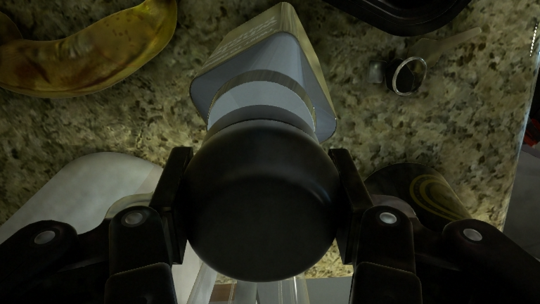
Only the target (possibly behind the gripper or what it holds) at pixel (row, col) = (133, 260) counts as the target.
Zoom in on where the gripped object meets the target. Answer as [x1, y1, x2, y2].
[80, 0, 360, 280]
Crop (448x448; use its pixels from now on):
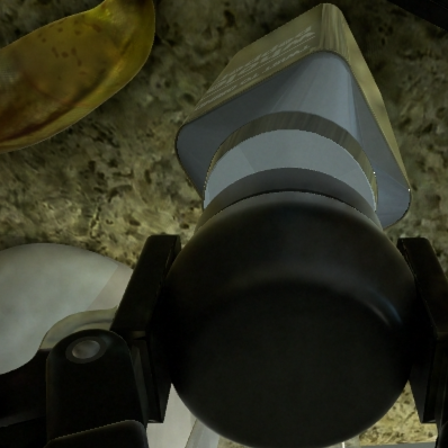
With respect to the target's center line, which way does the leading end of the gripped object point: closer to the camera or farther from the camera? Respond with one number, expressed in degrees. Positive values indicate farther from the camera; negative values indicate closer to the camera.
0
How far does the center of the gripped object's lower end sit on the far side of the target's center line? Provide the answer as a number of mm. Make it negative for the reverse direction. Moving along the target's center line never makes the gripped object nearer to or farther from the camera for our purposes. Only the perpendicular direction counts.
10.2
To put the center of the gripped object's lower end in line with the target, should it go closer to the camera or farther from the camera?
closer
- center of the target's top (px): [288, 214]
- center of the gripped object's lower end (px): [289, 256]
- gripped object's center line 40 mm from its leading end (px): [291, 366]
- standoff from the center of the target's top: 2.5 mm
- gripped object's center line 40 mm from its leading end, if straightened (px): [275, 364]
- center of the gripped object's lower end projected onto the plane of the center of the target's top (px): [289, 251]
